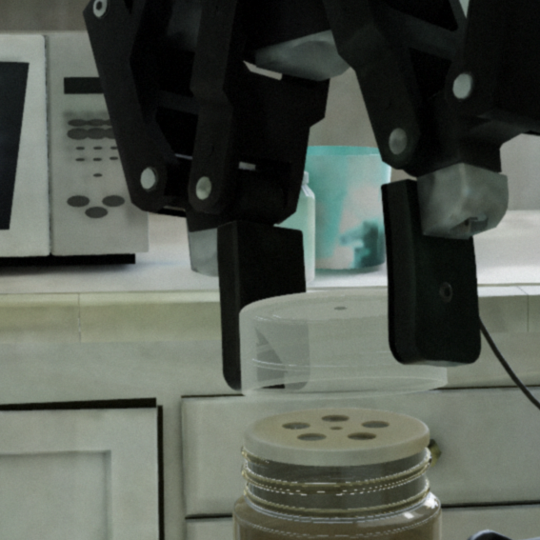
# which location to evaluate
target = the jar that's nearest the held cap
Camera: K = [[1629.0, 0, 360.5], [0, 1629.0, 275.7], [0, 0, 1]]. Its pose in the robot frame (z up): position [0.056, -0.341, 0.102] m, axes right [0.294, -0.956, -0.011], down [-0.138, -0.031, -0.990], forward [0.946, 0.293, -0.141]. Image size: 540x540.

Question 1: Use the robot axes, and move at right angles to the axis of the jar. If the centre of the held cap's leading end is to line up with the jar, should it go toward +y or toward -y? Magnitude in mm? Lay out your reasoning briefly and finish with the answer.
Move to the right ≈ -1.9 mm, along [0.31, -0.95, 0.00]
Move further from the camera ≈ -3.9 mm, along [0.95, 0.31, 0.00]
y: -1.9 × -0.95 + -3.9 × 0.31 = 0.6 mm
Answer: 0.6 mm +y
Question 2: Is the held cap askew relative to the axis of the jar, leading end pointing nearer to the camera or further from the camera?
Nearer
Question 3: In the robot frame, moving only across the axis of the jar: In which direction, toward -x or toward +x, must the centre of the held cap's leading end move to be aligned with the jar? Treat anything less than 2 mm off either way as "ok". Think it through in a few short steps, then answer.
Move to the right ≈ -1.9 mm, along [0.31, -0.95, 0.00]
Move further from the camera ≈ -3.9 mm, along [0.95, 0.31, 0.00]
x: -1.9 × 0.31 + -3.9 × 0.95 = -4.3 mm
Answer: -x
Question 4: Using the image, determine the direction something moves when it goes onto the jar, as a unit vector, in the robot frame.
[0.00, 0.00, -1.00]
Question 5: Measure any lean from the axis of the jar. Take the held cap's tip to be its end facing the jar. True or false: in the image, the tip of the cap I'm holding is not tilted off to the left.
True
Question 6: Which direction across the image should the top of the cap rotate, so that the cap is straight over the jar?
Right
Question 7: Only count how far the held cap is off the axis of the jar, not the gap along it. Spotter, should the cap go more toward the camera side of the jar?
Yes
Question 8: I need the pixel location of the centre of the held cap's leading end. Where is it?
[344, 389]
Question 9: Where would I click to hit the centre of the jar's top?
[336, 427]
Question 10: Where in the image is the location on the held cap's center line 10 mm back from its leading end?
[342, 342]
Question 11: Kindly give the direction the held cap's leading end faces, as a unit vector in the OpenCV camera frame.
[0.05, 0.98, -0.17]
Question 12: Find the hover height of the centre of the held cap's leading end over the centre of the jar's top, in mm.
7.4
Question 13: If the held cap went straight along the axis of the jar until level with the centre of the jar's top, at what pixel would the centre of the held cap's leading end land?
[345, 422]
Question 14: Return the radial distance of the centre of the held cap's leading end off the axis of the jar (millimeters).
4.3
